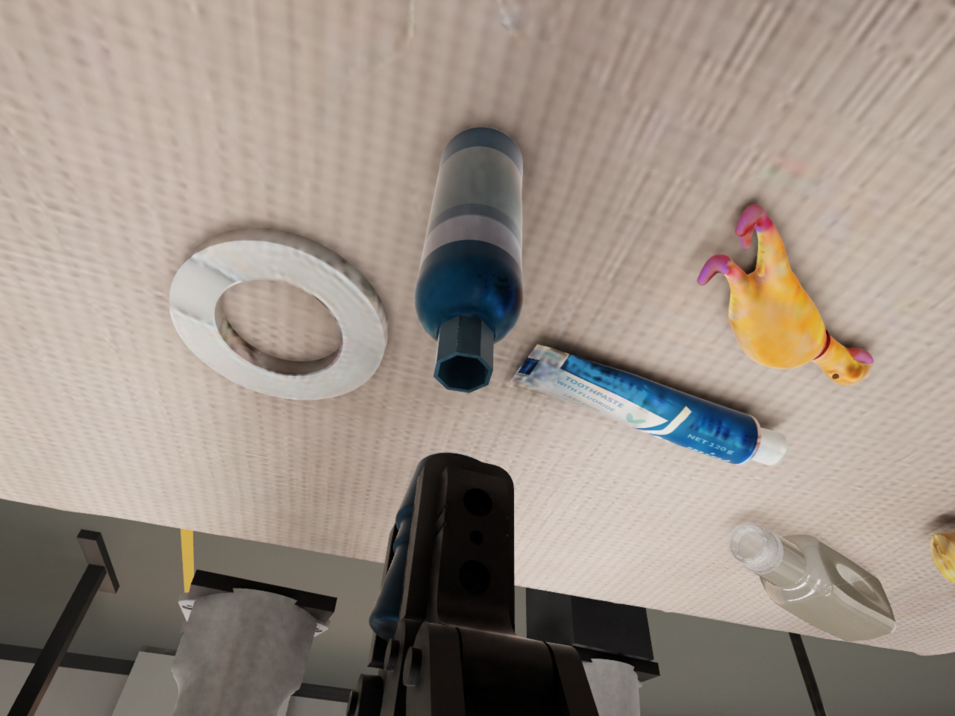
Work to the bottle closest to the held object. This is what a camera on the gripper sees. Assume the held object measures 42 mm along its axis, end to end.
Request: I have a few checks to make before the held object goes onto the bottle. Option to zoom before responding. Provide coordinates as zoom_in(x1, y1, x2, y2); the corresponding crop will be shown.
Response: zoom_in(340, 260, 600, 520)
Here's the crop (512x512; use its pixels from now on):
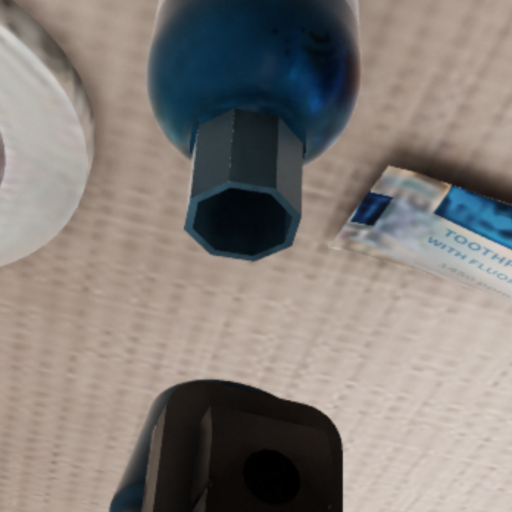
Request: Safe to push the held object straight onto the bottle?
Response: No. Tilt the held object's rear end 12° right and 4° to the far side, pivoting on its leading end. Move the held object 1 mm left and 2 mm to the near side. Then push it straight on.
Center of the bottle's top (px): (241, 223)
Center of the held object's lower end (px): (234, 432)
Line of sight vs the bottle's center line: 48°
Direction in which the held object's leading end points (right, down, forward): [0.24, -0.65, 0.73]
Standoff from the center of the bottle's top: 36 mm
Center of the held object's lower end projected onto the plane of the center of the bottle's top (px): (250, 233)
